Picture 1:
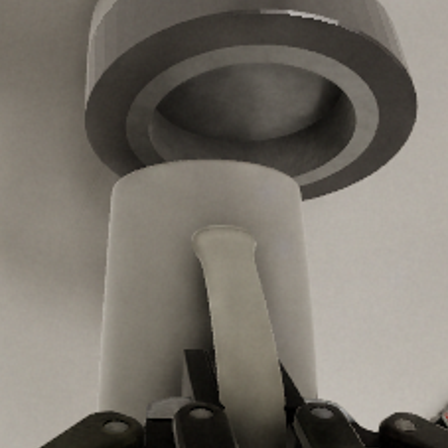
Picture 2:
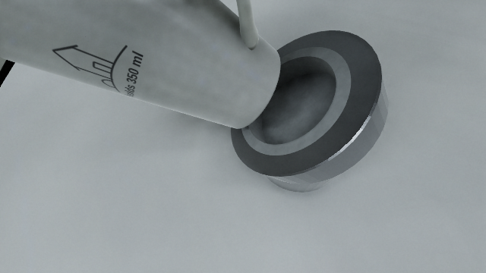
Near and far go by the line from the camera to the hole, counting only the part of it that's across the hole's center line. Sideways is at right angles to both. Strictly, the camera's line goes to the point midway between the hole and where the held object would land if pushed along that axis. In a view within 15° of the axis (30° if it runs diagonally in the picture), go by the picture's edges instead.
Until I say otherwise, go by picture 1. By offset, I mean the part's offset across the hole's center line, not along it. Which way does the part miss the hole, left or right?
left

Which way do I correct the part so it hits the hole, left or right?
right

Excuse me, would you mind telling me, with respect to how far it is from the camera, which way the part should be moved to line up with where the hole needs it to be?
Nearer the camera

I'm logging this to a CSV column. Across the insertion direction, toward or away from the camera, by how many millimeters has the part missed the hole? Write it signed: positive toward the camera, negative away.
-20

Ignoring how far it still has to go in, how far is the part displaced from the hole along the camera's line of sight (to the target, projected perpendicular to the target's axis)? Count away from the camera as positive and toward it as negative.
+20 mm

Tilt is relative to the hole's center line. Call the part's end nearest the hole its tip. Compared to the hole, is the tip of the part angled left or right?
Right.

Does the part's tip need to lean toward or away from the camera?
It needs to lean away from the camera.
